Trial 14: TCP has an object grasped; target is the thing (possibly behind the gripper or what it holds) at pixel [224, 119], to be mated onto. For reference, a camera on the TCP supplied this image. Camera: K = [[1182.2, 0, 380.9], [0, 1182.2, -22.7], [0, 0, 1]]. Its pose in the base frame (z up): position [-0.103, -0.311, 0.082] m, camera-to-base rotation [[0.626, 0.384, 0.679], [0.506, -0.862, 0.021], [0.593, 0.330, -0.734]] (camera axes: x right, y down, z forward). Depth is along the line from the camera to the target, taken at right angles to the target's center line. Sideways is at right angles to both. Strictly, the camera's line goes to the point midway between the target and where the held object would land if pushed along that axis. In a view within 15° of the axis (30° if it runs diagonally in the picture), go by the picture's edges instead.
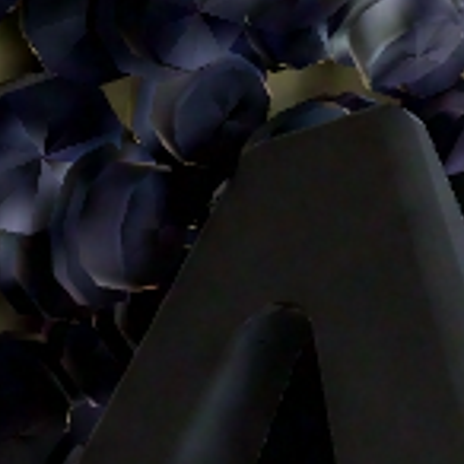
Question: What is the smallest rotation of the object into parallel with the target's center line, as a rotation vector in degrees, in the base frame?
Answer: [-2, 0, 0]
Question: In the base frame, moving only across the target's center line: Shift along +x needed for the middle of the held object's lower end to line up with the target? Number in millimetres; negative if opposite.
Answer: -4
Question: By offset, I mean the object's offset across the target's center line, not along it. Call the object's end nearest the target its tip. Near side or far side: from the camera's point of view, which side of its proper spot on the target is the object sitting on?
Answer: Far side
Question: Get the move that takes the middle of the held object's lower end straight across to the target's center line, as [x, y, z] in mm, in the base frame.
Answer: [-3.6, 0.4, 0.0]
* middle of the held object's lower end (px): (296, 173)
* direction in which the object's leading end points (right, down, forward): [-0.58, -0.37, 0.73]
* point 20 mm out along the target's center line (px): (365, 237)
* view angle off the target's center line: 40°
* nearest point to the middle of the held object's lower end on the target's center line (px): (269, 156)
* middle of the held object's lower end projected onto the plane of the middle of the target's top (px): (252, 136)
